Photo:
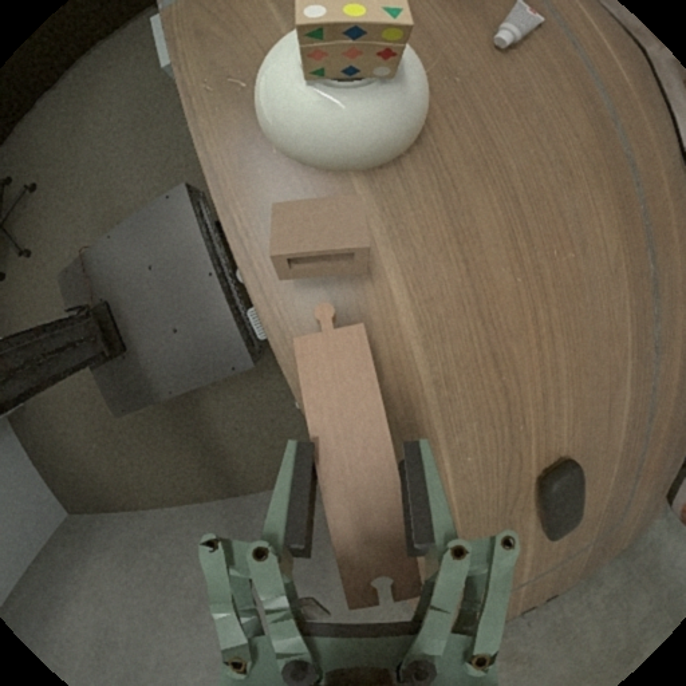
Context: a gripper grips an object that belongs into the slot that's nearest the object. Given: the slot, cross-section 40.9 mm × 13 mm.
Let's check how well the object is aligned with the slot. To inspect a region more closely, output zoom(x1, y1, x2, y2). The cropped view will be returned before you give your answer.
zoom(170, 180, 550, 560)
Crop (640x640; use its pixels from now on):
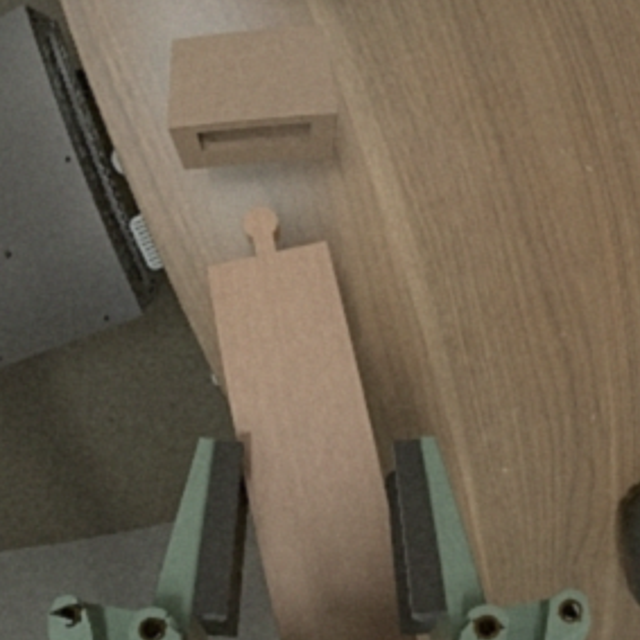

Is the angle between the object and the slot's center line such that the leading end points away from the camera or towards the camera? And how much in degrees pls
1 deg away
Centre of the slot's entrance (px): [255, 137]
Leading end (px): [259, 213]
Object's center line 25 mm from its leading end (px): [272, 282]
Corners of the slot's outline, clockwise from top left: [196, 132], [311, 122], [310, 142], [202, 151]
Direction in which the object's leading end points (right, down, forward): [-0.20, -0.92, 0.33]
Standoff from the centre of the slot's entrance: 31.3 mm
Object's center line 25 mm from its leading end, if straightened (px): [263, 283]
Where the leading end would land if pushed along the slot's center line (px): [254, 136]
